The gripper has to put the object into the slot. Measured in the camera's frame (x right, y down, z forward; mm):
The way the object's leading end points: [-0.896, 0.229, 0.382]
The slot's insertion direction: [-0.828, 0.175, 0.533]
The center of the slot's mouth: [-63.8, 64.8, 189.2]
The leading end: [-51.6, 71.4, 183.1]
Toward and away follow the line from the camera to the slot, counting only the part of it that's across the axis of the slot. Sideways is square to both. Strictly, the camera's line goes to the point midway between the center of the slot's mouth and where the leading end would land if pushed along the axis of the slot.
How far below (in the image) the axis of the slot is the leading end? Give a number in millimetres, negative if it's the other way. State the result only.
8.0
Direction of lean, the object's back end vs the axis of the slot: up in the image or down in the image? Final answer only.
up
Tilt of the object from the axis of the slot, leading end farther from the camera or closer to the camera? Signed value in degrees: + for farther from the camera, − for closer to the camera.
-8
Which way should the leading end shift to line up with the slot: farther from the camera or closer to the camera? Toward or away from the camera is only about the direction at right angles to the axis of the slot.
closer
